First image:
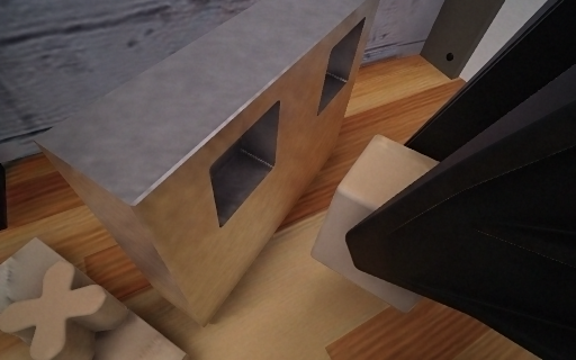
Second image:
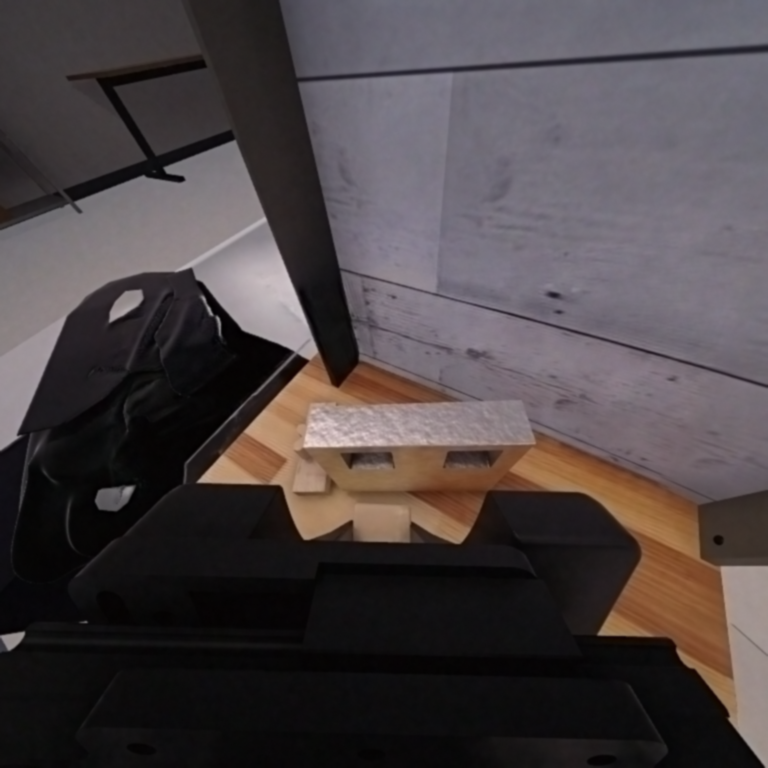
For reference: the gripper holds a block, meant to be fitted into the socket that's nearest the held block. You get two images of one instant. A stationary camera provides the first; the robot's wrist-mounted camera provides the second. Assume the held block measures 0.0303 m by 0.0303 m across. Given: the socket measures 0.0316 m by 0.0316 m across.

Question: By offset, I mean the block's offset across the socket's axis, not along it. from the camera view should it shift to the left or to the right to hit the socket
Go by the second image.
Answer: to the left

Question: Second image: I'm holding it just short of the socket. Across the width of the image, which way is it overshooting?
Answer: To the right.
